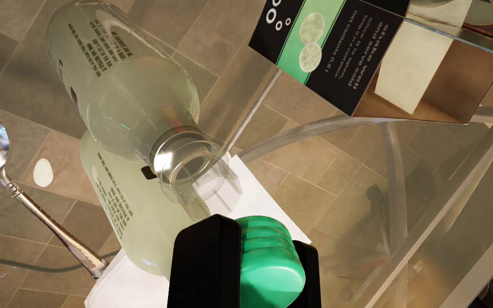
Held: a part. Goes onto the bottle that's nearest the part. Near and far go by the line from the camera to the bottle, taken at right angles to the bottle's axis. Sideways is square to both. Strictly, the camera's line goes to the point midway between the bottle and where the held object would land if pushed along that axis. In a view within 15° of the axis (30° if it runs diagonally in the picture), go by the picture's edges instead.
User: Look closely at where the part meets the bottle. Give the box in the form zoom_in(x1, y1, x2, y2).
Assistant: zoom_in(140, 108, 340, 308)
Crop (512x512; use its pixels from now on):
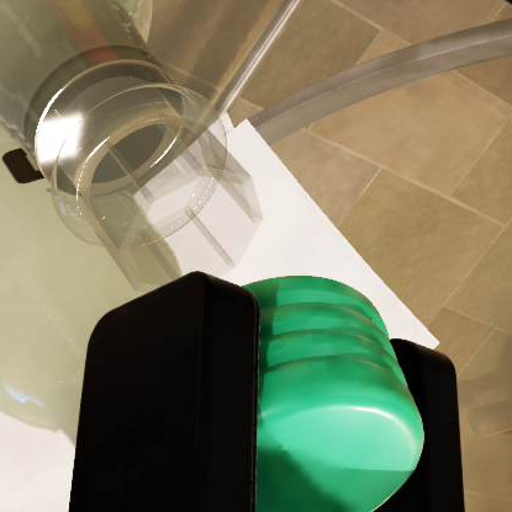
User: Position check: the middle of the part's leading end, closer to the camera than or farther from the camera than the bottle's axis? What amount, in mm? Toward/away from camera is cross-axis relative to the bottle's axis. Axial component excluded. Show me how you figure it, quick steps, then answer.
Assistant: Leading end at x=271, y=351, bottle at x=193, y=233
Gap along the axis ≈ 22.8 mm
Pushed straight on, it lands at x=181, y=236
Its miss has a component of 5.4 px closer to the camera
Scale that way ≈ 5.46 px/mm
Offset = 5.4 / 5.46 = 1.0 mm
Final answer: Closer, 1.0 mm
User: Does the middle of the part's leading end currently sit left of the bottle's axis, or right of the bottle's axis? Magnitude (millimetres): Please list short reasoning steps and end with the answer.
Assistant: Leading end at x=271, y=351, bottle at x=193, y=233
Gap along the axis ≈ 22.8 mm
Pushed straight on, it lands at x=181, y=236
Its miss has a component of 10.9 px left
Scale that way ≈ 7.95 px/mm
Offset = 10.9 / 7.95 = 1.4 mm
Final answer: Left, 1.4 mm
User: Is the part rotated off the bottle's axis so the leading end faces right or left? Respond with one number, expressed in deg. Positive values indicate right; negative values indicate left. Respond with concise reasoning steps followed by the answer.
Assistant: Leading end at x=271, y=351
10 mm back along its center line: x=292, y=423
If it were straight, that would be at x=317, y=411
The difference has a component of 26.7 px left
At about 9.45 px/mm, that's 26.7 / 9.45 = 2.8 mm
Its rear end leans asin(2.8 / 10) = 16° that way, so its leading end points right
Final answer: 16
